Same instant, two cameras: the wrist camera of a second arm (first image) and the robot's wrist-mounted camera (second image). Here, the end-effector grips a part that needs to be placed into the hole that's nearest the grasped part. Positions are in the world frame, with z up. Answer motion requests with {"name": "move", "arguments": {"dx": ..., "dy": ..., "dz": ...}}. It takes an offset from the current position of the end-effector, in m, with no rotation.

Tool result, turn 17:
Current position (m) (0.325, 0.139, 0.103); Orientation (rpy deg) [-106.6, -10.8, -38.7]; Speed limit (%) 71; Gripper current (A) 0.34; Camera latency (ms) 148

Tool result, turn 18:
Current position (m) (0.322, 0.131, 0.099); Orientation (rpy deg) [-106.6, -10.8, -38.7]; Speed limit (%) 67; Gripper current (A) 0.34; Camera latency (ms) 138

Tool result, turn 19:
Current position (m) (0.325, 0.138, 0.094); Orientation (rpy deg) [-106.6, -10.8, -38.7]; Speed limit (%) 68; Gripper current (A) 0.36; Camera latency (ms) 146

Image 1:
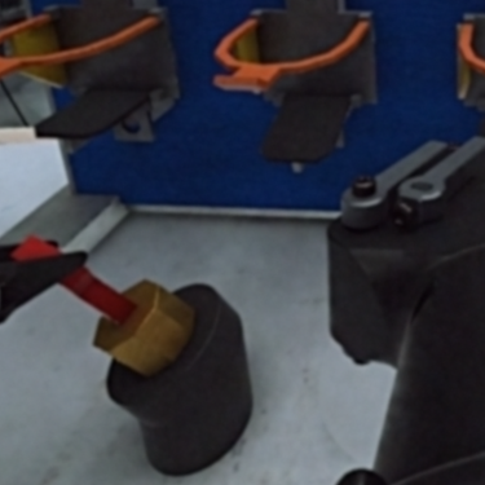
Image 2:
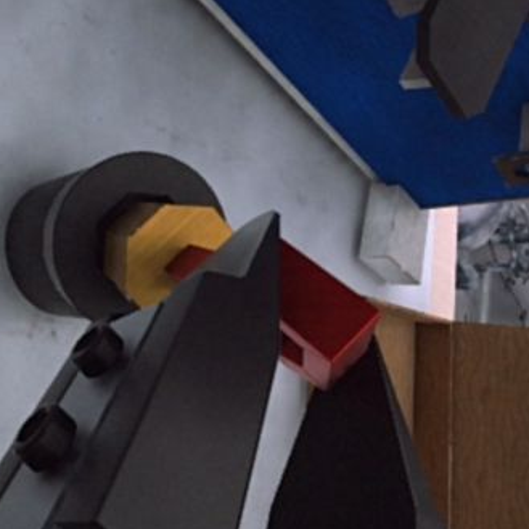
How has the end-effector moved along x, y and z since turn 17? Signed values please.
(0.000, -0.001, -0.009)
